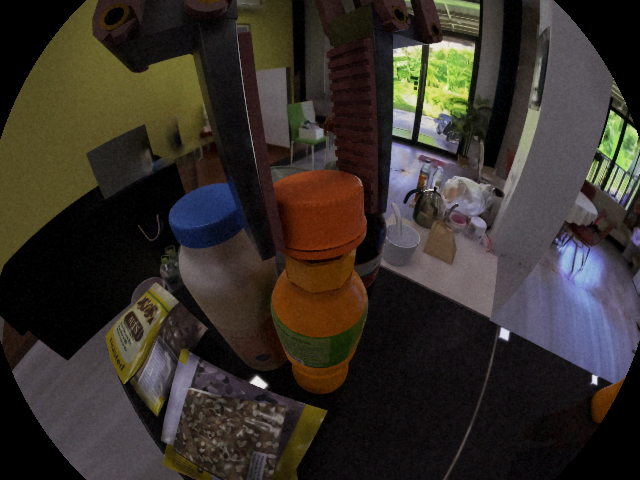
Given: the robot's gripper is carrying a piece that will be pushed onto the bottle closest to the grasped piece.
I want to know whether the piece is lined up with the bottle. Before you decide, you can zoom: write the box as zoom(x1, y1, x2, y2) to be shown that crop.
zoom(240, 150, 380, 290)
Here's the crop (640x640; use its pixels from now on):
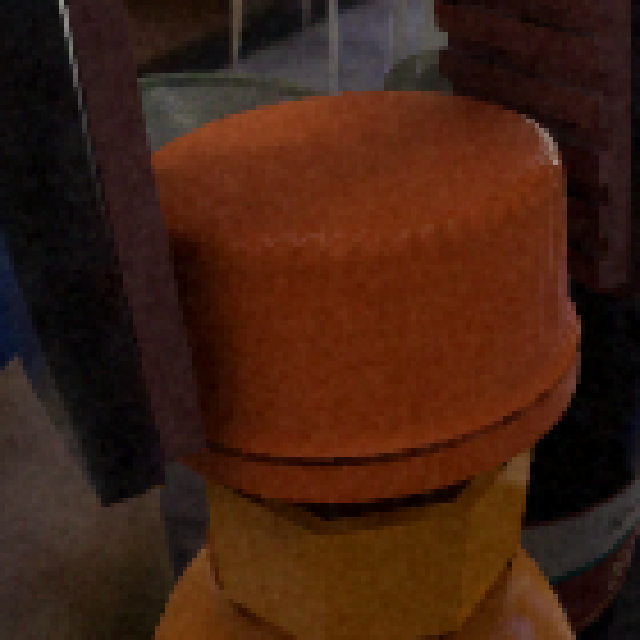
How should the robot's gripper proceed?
Tilt the piece's top 5° right and 9° to the near side, pivoting on its bottom. Then push it straight on.
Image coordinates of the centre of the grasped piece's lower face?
(361, 370)
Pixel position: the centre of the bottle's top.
(359, 407)
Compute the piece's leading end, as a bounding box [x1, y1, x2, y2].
[150, 276, 578, 502]
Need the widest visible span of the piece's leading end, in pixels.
429
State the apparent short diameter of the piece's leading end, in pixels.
222
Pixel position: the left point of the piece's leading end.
(152, 389)
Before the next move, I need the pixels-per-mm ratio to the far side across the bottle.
8.7
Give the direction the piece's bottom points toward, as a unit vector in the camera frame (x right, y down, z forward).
[0.10, 0.84, 0.54]
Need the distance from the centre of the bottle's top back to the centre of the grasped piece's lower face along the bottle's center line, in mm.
3.5
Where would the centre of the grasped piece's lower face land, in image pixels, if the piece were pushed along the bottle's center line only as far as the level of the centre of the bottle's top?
(362, 405)
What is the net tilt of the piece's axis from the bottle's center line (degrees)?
10
